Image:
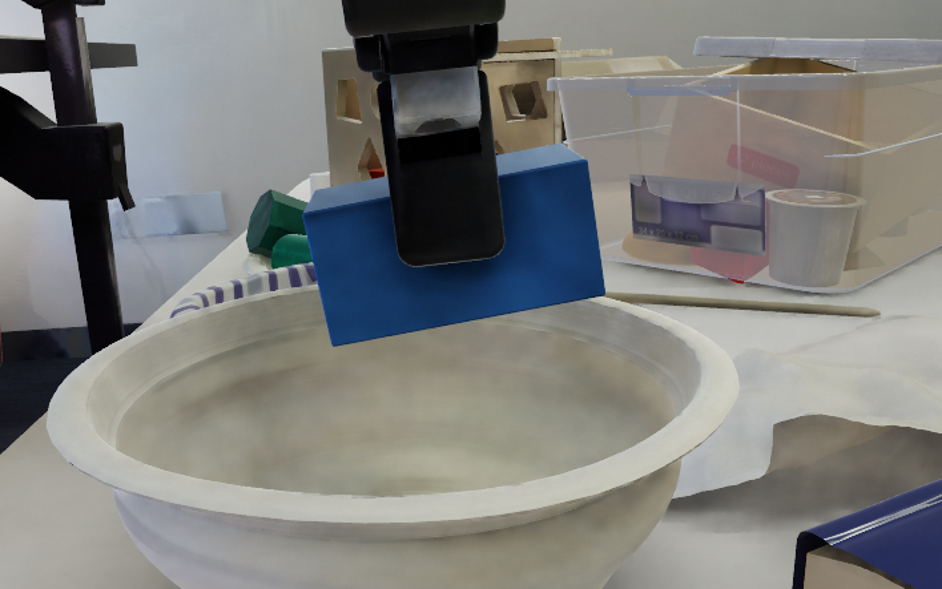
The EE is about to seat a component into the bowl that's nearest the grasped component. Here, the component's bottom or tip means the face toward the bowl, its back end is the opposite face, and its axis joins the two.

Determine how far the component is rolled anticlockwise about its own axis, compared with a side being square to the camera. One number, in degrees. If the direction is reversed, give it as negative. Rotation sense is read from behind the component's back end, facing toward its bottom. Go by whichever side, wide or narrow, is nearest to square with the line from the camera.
1
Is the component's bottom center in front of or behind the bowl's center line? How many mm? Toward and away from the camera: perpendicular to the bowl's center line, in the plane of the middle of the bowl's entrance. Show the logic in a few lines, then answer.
Bottom at (463, 302), bowl at (396, 357)
Gap along the axis ≈ 14.1 mm
Pushed straight in, it lands at (465, 360)
Its miss has a component of 6.3 px toward the viewer
Scale that way ≈ 1.38 px/mm
Offset = 6.3 / 1.38 = 4.6 mm
=> 4.6 mm in front
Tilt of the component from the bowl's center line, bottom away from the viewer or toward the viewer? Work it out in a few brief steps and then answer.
If it were straight, the component would be seen about 75° from end-on
It's seen about 73° from end-on
Its back end leans 75 - 73 = 2° toward the viewer, so its bottom points away from the viewer
=> Away
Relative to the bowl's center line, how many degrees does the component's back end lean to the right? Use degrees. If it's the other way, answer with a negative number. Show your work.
Bottom at (463, 302)
10 mm back along its center line: (456, 261)
If it were straight, that would be at (462, 260)
The difference has a component of 6.3 px to the left
At about 4.4 px/mm, that's 6.3 / 4.4 = 1.4 mm
Its back end leans asin(1.4 / 10) = 8° that way, so its bottom points to the right
=> -8
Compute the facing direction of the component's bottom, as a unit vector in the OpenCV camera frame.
[0.18, 0.95, 0.27]
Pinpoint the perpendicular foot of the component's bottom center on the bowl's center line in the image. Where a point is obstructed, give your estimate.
(393, 300)
